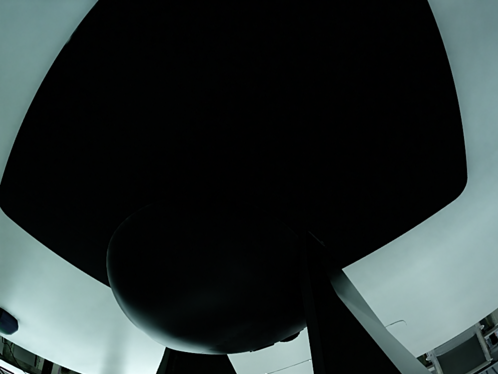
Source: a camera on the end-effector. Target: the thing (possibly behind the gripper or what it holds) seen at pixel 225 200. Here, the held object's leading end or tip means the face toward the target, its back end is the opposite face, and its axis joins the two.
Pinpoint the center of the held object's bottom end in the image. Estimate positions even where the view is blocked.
[233, 263]

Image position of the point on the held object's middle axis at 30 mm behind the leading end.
[245, 336]

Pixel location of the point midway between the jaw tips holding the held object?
[255, 290]

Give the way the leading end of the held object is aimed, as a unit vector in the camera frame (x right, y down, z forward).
[-0.18, -0.71, 0.68]

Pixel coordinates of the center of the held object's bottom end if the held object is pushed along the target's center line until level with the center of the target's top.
[232, 208]

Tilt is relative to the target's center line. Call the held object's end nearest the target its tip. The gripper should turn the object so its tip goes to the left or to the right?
So the tip goes to the right.

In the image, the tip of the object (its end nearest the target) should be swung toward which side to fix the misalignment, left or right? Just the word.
right

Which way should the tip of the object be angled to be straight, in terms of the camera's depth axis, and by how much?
Away from the camera, 8.3°

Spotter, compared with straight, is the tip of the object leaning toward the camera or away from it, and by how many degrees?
Toward the camera, 8.3°

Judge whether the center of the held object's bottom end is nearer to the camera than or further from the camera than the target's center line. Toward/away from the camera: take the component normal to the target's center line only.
Further

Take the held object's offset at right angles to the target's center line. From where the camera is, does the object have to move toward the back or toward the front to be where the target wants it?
front

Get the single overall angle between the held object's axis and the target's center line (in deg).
10.2°
